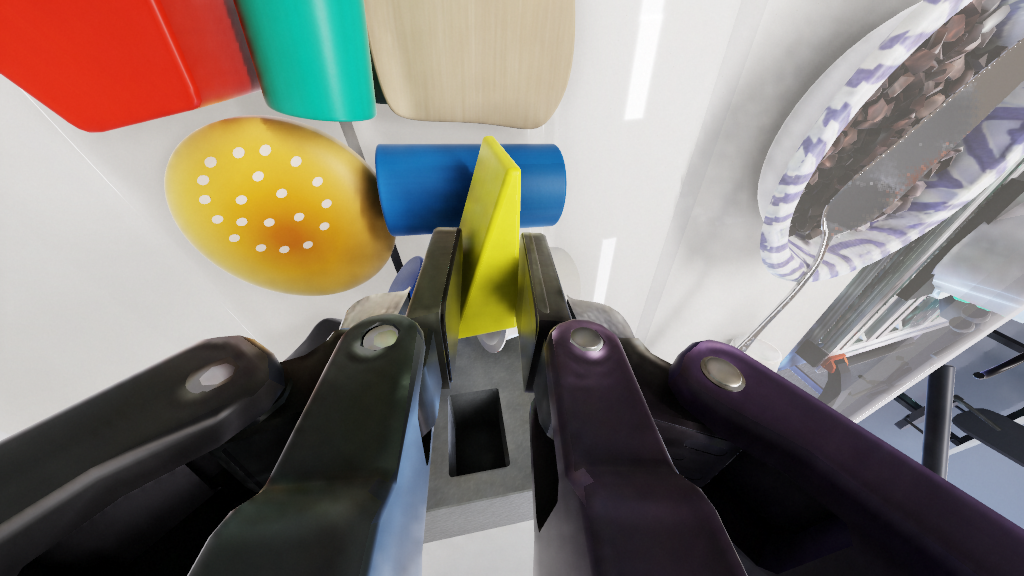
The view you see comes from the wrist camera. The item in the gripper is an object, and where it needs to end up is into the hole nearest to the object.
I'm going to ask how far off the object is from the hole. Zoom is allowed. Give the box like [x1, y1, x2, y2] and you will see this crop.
[220, 56, 740, 576]
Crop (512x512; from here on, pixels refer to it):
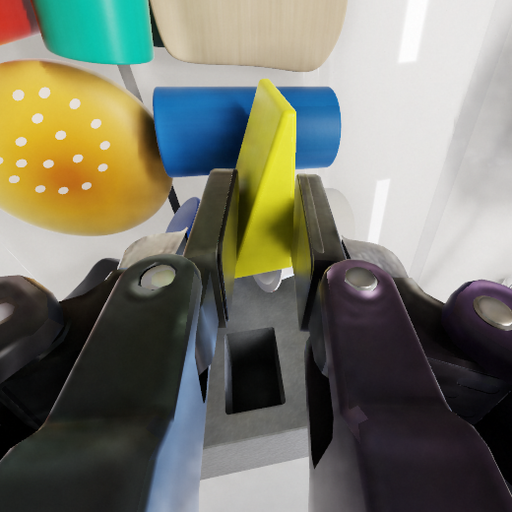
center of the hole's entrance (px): (252, 365)
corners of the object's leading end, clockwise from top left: (221, 220), (273, 212), (293, 268), (228, 281)
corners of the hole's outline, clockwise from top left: (224, 334), (273, 326), (286, 403), (225, 415)
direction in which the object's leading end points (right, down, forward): [0.01, 0.77, 0.64]
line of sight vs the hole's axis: 26°
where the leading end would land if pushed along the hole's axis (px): (260, 323)
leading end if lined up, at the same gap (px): (242, 285)
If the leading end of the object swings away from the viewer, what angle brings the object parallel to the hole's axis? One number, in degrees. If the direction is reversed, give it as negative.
0
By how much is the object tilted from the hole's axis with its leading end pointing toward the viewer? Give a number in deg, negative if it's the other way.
0
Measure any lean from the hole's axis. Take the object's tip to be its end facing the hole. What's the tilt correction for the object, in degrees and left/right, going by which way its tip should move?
2° left
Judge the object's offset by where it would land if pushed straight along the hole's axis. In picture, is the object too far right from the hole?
Yes
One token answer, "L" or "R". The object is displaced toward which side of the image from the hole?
R
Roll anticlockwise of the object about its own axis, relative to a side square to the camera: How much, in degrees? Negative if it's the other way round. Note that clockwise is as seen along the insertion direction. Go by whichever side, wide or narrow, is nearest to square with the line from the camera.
4
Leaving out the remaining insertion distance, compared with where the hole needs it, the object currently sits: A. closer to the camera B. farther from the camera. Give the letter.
B
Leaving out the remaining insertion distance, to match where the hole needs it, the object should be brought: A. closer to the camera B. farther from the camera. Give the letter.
A
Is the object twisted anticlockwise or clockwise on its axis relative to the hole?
anticlockwise
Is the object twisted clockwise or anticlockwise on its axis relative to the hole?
anticlockwise
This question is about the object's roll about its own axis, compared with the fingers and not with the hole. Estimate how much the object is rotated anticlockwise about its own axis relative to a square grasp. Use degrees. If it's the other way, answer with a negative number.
11
